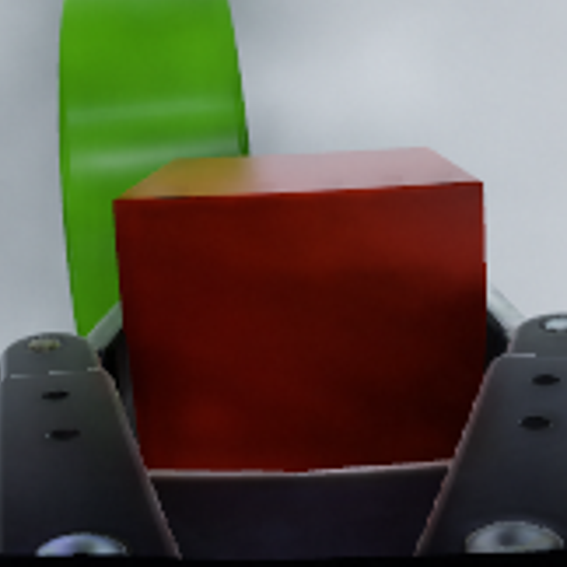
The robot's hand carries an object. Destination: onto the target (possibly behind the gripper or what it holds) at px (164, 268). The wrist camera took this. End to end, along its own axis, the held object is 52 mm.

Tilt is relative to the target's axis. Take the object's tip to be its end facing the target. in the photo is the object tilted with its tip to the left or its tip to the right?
right

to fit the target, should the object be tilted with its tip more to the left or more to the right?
left

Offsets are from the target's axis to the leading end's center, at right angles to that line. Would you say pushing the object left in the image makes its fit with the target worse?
No

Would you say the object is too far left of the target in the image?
No
